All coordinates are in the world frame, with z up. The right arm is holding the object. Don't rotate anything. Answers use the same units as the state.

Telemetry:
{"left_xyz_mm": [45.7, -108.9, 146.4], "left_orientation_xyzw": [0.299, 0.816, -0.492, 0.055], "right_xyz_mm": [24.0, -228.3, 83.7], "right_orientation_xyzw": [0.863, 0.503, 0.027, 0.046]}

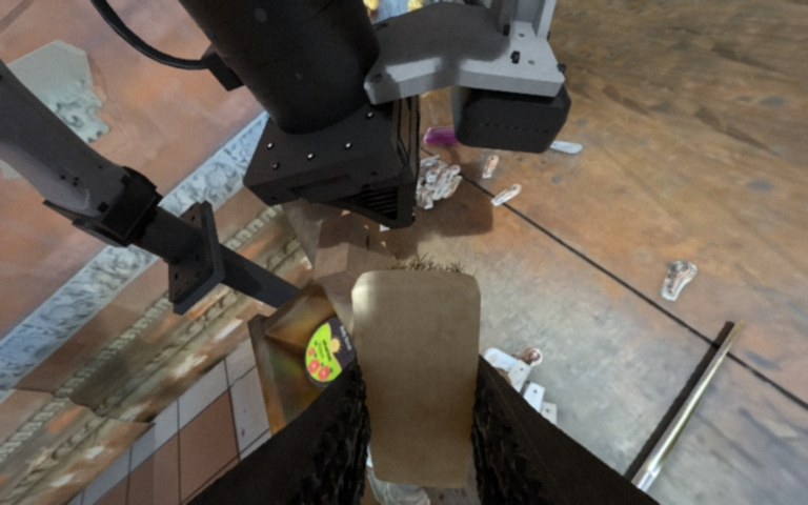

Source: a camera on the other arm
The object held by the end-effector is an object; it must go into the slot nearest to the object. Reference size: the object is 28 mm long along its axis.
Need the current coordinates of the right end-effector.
[24.0, -228.3, 83.7]
